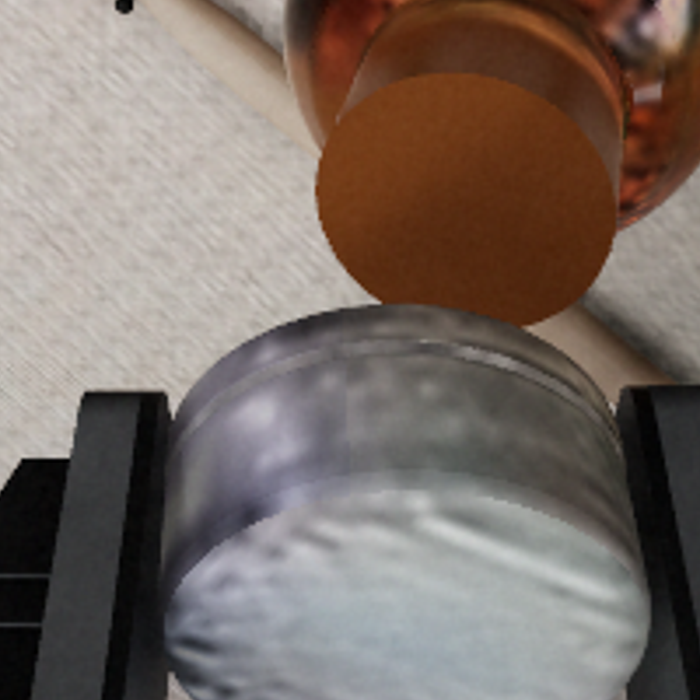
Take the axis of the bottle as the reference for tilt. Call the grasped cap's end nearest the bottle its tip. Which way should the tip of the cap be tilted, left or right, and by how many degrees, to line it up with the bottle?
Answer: Right, 15 degrees
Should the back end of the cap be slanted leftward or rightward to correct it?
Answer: It should be slanted leftward.
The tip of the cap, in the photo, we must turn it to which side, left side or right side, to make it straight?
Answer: right
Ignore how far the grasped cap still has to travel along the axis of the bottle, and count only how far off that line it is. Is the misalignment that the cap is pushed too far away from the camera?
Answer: Yes
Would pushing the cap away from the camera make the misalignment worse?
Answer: Yes
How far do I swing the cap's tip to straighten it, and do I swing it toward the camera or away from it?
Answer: 5°, away from the camera
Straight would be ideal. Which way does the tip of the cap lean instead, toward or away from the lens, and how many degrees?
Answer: Toward the lens, 5°
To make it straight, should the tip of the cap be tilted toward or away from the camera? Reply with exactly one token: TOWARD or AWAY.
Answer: AWAY
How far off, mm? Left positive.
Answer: -1 mm
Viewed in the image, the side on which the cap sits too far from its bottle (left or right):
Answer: Right
